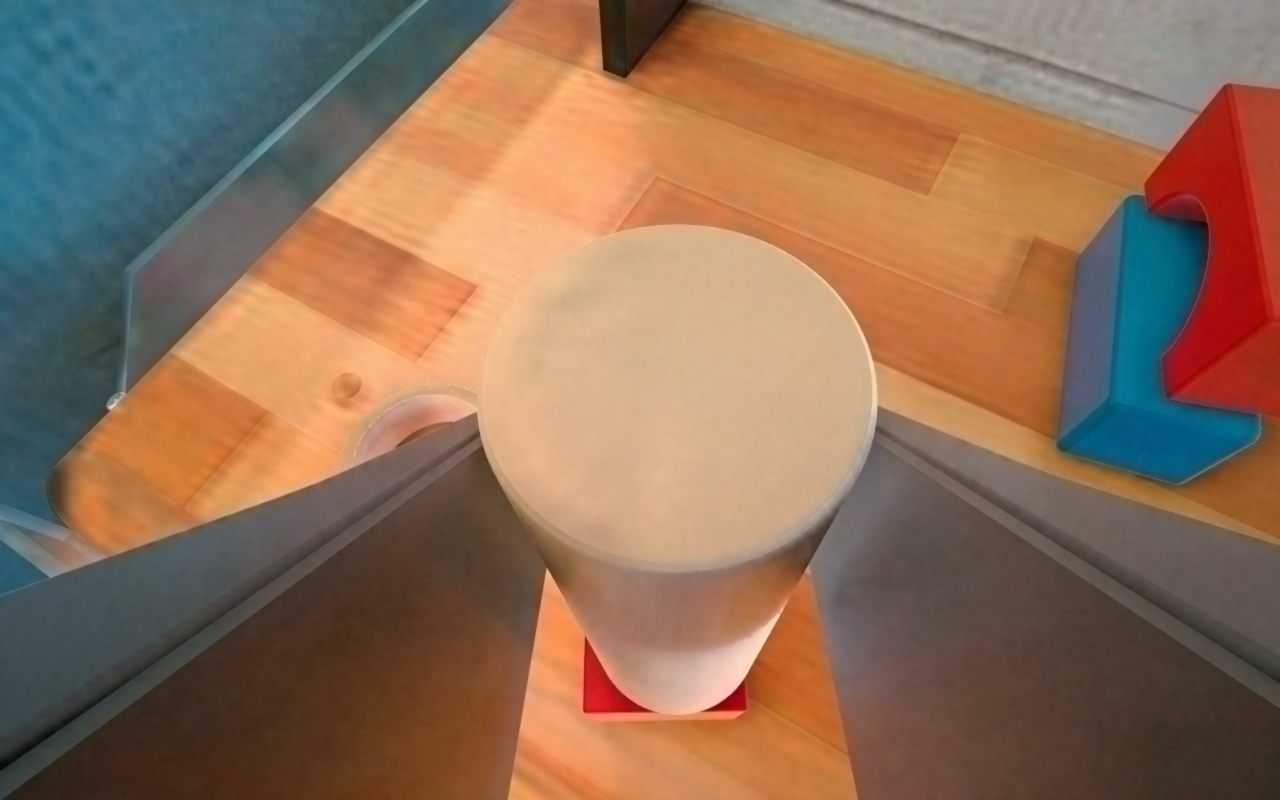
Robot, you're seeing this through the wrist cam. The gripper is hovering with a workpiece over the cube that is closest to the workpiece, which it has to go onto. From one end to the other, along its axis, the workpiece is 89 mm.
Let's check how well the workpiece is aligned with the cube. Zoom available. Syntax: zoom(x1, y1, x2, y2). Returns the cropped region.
zoom(340, 260, 880, 800)
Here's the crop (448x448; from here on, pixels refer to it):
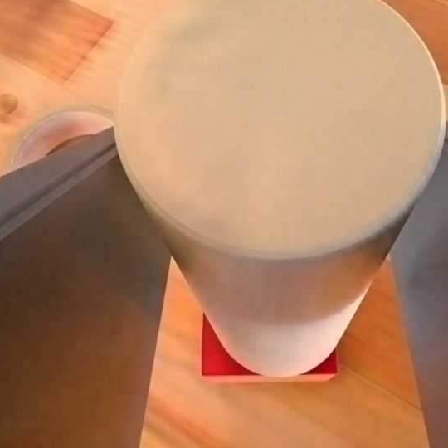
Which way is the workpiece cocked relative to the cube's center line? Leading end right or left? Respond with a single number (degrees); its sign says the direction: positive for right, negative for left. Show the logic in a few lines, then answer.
Leading end at (278, 305)
50 mm back along its center line: (278, 233)
If it were straight, that would be at (279, 243)
The difference has a component of 0.7 px left
At about 7.04 px/mm, that's 0.7 / 7.04 = 0.1 mm
Its top leans asin(0.1 / 50) = 0° that way
Answer: 0
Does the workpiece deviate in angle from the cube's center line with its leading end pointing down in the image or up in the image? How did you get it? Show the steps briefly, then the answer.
Leading end at (278, 305)
50 mm back along its center line: (278, 233)
If it were straight, that would be at (279, 243)
The difference has a component of 10.3 px up in the image
At about 6.92 px/mm, that's 10.3 / 6.92 = 1.5 mm
Its top leans asin(1.5 / 50) = 2° that way, so its leading end points down in the image
Answer: Down
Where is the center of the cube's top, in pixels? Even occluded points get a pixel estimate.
(268, 305)
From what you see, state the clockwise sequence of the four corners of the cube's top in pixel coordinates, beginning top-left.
(203, 243), (329, 240), (339, 374), (200, 377)
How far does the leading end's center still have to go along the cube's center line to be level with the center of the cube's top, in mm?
Can't tell exactly when looking along the axis: about 0 to 10 mm. A look from the side would help.
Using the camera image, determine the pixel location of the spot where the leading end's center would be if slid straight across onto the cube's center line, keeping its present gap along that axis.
(267, 304)
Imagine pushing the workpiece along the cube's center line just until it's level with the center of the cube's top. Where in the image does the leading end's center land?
(278, 306)
